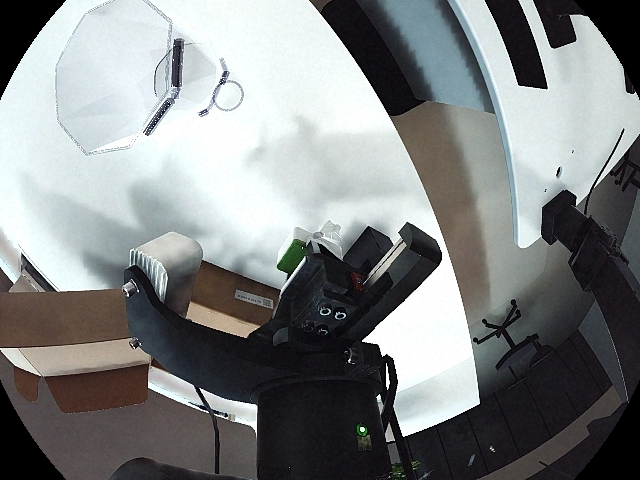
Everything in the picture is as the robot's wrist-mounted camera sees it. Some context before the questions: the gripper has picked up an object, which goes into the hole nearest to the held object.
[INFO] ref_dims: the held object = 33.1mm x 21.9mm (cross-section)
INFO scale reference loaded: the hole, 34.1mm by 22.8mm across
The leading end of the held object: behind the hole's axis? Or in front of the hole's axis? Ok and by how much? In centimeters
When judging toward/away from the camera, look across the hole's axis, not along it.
In front, 0.2 cm
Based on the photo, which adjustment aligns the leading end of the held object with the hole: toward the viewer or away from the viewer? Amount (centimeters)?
Away, 0.2 cm
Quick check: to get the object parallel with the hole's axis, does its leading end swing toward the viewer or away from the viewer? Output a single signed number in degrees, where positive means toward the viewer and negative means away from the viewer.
-1.3
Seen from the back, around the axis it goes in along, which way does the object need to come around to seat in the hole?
Counterclockwise
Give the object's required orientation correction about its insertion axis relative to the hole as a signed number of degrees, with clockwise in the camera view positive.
-7.1°
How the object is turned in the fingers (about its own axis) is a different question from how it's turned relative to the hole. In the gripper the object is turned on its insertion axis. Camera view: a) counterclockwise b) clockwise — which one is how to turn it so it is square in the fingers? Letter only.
a
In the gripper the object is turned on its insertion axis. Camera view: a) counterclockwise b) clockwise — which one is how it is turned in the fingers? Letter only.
b
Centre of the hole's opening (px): [359, 278]
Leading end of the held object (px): [332, 266]
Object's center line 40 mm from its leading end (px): [289, 249]
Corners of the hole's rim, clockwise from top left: [368, 257], [374, 274], [351, 299], [346, 282]
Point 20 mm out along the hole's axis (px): [342, 271]
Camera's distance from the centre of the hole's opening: 22.1 cm
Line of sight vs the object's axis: 64.4°
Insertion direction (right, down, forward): [0.85, 0.39, 0.37]
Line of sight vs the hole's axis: 56.0°
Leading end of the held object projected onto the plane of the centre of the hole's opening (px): [361, 278]
